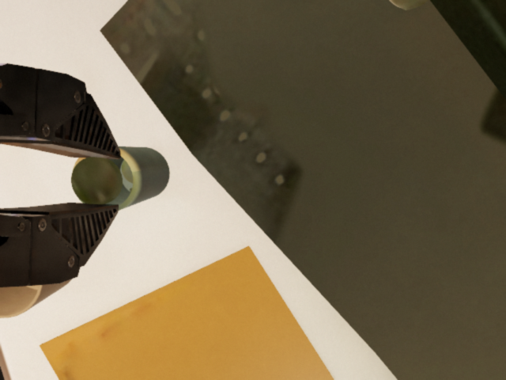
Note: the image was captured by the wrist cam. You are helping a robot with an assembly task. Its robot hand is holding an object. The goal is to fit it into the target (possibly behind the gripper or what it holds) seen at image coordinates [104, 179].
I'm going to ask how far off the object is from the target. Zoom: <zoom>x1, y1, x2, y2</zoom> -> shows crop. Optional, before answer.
<zoom>60, 140, 160, 240</zoom>
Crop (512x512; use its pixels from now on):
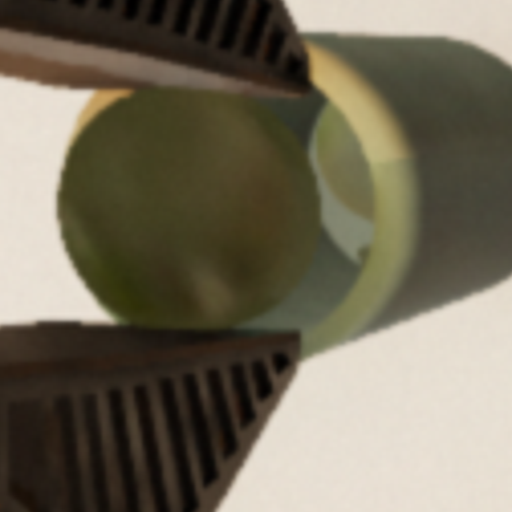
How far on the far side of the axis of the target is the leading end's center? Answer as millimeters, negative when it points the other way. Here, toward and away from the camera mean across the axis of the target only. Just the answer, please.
0
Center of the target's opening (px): (227,203)
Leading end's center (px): (206,206)
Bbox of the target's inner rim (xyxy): [80, 51, 375, 353]
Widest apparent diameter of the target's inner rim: 305 px
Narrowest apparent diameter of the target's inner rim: 288 px
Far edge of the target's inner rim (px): (82,227)
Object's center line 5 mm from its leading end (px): (182,210)
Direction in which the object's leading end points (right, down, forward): [0.10, -0.11, 0.99]
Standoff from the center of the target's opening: 4 mm
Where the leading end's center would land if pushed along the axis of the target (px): (225,203)
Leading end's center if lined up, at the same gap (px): (208,206)
